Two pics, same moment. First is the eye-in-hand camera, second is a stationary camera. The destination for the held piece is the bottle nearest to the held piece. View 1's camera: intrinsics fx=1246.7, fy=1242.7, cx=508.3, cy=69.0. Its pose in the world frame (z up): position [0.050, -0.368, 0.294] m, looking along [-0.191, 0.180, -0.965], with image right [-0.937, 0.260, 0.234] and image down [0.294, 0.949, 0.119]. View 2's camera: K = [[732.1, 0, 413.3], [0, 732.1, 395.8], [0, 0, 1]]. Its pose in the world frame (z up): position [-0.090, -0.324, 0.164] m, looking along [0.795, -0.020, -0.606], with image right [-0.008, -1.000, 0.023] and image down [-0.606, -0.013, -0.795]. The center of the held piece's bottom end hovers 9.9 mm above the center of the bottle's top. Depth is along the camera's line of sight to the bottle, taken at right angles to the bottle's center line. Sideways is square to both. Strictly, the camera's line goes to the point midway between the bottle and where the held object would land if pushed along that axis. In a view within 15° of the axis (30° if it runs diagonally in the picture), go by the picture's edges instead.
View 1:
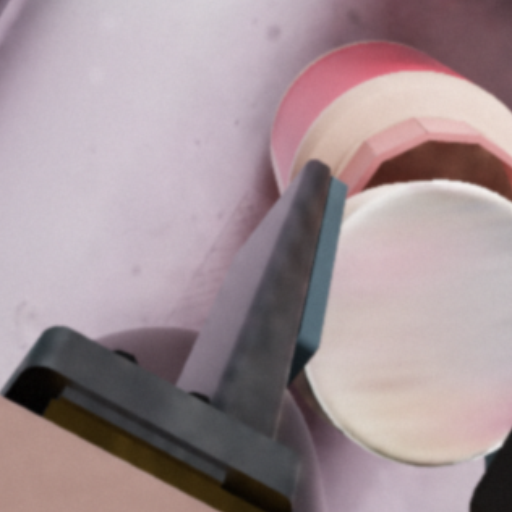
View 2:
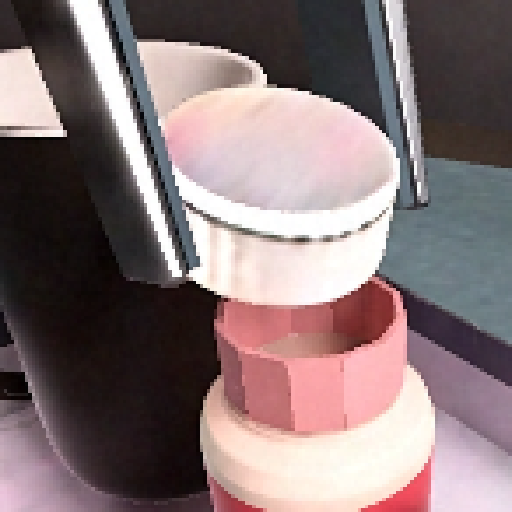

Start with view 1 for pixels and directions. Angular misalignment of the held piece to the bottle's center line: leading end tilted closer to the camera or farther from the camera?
farther
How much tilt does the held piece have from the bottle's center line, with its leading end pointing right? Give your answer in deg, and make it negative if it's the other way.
-14
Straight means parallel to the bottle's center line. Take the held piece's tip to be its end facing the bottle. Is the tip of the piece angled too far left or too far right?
Too far left
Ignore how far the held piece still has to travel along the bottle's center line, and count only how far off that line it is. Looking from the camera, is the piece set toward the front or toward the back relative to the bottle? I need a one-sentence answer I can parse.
It is set toward the back.
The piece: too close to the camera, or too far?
Too far
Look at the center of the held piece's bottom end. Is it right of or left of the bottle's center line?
left
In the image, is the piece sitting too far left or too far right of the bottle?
Left
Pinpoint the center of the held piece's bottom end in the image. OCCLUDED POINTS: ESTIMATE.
[405, 312]
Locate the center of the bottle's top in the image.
[443, 235]
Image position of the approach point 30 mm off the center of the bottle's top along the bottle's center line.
[482, 287]
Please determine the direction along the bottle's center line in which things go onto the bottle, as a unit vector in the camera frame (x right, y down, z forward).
[-0.23, -0.12, 0.96]
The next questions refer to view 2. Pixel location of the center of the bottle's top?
[310, 309]
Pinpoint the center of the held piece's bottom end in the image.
[275, 235]
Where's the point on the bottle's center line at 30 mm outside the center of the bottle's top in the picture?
[298, 147]
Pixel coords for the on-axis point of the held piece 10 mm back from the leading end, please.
[278, 189]
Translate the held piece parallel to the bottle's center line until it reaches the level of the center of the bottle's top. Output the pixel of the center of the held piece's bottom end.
[279, 281]
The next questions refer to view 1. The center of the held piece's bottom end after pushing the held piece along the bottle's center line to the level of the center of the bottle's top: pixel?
[396, 294]
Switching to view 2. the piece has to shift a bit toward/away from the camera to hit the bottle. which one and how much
toward, 11.3 mm
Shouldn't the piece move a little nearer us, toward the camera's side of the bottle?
Yes
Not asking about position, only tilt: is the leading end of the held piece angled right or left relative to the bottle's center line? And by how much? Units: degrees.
8° left
